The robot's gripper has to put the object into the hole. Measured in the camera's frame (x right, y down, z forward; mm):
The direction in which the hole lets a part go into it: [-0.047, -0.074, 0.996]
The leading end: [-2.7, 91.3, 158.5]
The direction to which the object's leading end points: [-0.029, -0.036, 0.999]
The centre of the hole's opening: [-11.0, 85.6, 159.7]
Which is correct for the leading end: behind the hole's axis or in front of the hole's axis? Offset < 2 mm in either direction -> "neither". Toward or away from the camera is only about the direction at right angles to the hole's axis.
behind
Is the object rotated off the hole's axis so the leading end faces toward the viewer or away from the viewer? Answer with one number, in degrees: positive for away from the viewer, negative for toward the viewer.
2
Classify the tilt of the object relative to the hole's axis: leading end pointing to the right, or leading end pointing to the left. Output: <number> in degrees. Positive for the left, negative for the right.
-1
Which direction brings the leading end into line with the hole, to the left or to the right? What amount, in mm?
left, 8.1 mm
